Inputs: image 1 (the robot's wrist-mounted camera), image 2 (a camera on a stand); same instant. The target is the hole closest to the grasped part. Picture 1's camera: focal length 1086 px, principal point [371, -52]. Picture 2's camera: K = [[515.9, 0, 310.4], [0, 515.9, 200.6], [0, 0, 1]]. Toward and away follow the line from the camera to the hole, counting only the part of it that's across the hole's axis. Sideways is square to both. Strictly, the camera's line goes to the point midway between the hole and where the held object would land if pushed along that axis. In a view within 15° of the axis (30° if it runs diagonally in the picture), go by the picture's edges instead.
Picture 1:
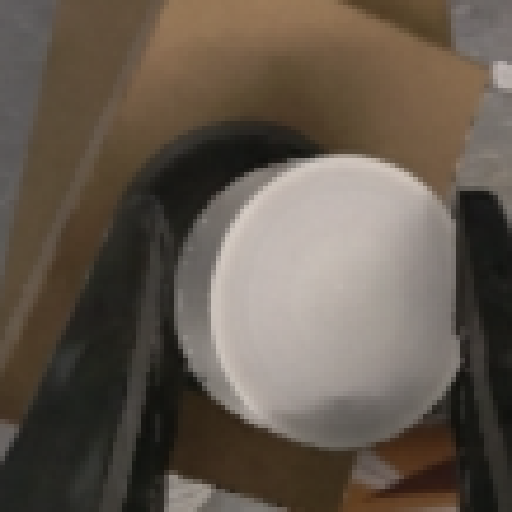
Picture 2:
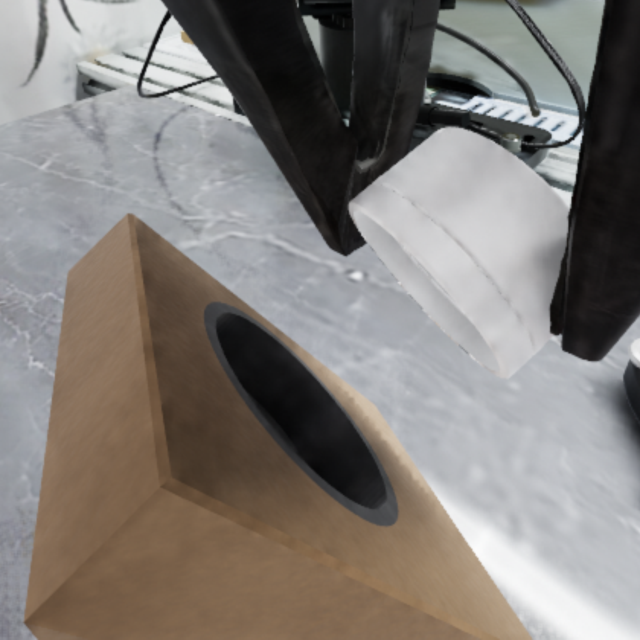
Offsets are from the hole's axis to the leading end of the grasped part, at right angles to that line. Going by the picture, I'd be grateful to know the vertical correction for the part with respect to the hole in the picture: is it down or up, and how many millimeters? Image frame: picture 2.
Up, 0.7 mm

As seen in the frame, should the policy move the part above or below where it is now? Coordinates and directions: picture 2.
Above

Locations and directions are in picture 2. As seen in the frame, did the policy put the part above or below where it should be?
Below

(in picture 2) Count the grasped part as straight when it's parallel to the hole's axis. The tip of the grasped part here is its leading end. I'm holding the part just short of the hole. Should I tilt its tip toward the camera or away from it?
Away from the camera.

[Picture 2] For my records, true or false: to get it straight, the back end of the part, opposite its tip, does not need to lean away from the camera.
True

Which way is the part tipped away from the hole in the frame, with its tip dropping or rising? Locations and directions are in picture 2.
rising

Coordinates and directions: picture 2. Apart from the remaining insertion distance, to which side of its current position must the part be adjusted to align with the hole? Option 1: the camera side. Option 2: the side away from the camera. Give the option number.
2

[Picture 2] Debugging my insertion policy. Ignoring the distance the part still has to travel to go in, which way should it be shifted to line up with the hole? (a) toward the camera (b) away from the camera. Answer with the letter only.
b
